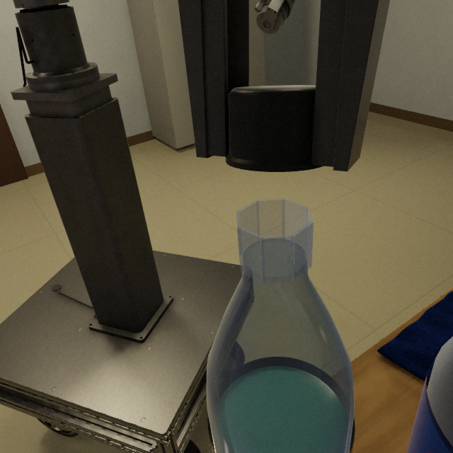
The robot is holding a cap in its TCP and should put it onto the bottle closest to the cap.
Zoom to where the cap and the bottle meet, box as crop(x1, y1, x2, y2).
crop(170, 70, 420, 320)
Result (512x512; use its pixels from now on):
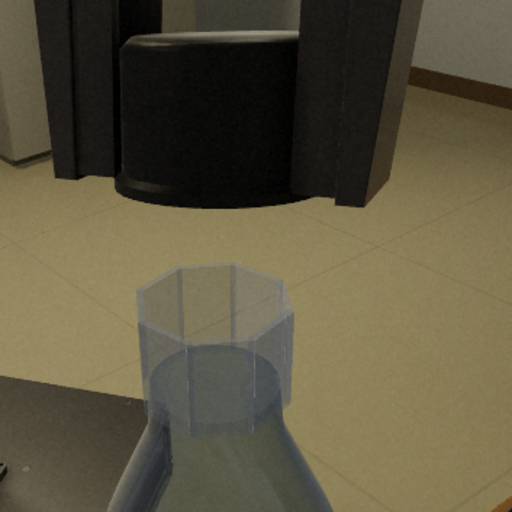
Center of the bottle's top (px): [213, 299]
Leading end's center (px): [218, 185]
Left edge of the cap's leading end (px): [114, 185]
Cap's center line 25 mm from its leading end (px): [221, 40]
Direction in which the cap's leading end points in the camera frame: [0.03, 0.94, 0.35]
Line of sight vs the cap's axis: 78 degrees
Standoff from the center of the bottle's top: 22.1 mm
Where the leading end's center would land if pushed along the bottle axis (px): [221, 289]
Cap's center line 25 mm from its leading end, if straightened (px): [215, 45]

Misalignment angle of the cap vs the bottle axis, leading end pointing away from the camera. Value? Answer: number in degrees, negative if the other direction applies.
-12

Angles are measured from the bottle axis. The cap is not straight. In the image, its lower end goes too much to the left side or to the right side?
left

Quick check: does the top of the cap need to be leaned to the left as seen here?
Yes.

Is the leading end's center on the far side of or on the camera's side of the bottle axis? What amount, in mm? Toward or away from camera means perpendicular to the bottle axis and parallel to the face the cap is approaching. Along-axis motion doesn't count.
Far side, 3.8 mm

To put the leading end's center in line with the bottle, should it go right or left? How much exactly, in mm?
Left, 1.6 mm

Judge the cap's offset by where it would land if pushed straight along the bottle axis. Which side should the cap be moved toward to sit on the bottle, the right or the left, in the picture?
left
